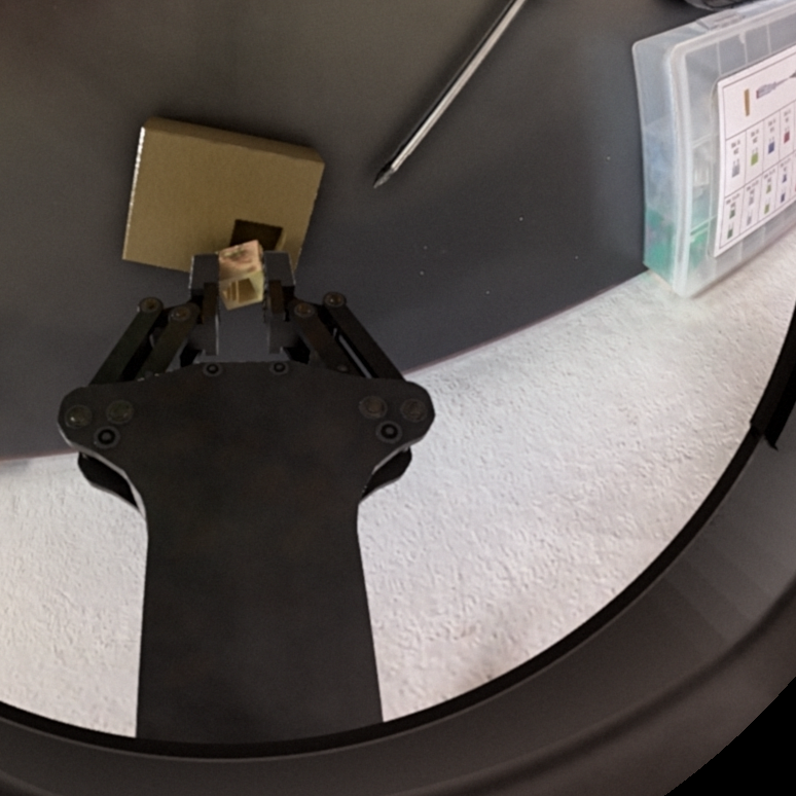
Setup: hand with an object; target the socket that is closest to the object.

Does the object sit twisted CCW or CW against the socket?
It sits twisted 32° CCW.
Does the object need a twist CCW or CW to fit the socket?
It needs a 32° twist CW.
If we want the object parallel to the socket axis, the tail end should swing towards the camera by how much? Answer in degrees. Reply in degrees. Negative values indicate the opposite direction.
13
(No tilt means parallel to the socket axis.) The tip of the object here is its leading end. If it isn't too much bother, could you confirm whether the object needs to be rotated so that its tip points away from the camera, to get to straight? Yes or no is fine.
Yes
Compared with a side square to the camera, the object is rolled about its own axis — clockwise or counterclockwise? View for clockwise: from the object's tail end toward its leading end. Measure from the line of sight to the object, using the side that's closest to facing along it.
Counterclockwise
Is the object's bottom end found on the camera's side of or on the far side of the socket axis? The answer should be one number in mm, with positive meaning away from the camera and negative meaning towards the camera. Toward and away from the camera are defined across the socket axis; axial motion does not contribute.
4
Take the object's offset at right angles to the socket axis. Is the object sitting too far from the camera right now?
Yes
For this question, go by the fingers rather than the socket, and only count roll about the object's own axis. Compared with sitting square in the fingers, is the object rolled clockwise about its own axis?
No
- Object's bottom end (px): (242, 259)
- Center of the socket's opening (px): (257, 242)
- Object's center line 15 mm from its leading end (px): (244, 288)
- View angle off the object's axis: 40°
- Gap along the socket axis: 4 mm
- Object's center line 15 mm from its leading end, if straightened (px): (243, 280)
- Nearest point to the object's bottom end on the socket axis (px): (257, 247)
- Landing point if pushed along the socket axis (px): (242, 254)
